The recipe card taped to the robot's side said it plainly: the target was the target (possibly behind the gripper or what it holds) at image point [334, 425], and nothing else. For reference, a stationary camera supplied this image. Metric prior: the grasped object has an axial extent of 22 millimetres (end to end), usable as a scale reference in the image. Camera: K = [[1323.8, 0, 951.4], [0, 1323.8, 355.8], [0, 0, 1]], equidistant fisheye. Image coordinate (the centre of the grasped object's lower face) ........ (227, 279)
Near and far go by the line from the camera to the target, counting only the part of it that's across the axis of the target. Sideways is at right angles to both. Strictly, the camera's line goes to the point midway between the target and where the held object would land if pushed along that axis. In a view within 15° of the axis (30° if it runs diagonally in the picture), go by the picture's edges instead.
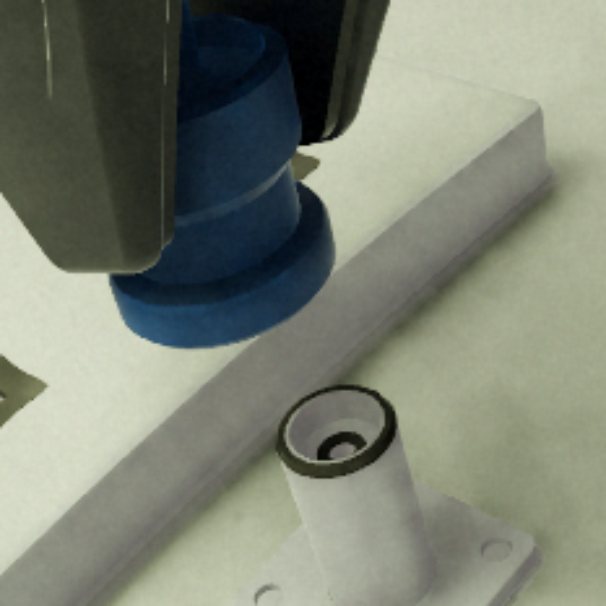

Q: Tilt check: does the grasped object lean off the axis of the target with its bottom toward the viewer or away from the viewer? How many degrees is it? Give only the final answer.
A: toward, 1 degree
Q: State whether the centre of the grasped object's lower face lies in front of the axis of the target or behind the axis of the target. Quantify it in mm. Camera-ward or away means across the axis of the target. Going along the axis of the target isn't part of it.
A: behind, 5.4 mm
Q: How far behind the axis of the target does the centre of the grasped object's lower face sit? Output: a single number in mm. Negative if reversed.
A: 5.4
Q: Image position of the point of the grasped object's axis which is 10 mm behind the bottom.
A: (191, 142)
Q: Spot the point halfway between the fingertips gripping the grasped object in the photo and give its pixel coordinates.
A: (217, 192)
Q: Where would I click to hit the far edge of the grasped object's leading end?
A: (213, 220)
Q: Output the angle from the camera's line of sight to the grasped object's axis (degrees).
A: 57 degrees
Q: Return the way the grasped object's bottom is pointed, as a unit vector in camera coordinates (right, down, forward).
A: [-0.09, 0.77, 0.64]
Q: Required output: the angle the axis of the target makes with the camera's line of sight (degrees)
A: 48 degrees
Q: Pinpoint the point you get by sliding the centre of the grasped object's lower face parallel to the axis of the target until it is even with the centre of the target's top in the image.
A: (263, 393)
